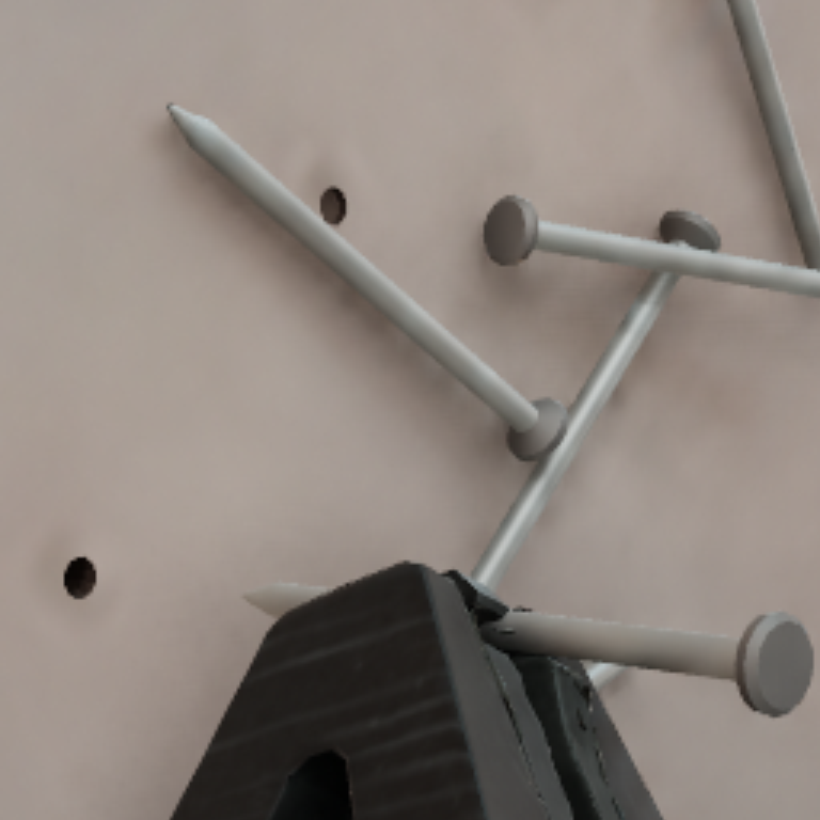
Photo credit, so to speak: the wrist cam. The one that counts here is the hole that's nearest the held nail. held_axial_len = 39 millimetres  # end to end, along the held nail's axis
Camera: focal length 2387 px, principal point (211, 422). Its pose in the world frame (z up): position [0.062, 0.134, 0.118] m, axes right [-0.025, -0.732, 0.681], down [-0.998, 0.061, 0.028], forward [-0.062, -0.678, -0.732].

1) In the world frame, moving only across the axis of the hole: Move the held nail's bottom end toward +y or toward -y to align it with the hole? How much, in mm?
6.3 mm +y
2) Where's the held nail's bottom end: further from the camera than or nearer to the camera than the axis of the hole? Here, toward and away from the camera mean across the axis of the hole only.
further
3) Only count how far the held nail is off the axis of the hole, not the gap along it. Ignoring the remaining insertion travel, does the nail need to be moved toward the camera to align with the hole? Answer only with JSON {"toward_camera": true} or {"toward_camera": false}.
{"toward_camera": true}
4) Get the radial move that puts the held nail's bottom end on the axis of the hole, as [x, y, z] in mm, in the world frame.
[1.2, 6.3, 0.0]
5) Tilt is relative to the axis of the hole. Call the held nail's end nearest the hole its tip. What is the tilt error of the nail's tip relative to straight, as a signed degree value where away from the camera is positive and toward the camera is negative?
+4.7°
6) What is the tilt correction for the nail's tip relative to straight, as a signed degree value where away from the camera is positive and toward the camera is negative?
-4.7°
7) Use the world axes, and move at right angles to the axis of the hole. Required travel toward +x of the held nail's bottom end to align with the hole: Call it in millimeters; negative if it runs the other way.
1.2
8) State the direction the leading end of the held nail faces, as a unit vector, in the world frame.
[-0.01, -0.08, -1.00]
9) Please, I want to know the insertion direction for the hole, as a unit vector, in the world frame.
[0.00, 0.00, -1.00]
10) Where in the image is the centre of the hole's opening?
(80, 577)
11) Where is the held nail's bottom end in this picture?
(244, 595)
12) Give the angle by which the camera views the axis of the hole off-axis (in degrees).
40.1
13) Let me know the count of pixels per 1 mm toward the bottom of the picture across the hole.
17.4
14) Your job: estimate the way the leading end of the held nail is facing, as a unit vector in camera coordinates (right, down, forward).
[-0.62, -0.02, 0.79]
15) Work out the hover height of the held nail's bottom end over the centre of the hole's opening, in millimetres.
7.1
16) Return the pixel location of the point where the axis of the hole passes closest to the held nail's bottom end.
(161, 587)
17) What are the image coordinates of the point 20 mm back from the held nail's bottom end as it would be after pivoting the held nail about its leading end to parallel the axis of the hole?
(514, 627)
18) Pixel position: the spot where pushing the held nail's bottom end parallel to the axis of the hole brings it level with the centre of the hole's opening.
(162, 586)
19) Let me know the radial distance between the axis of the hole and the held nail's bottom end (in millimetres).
6.4
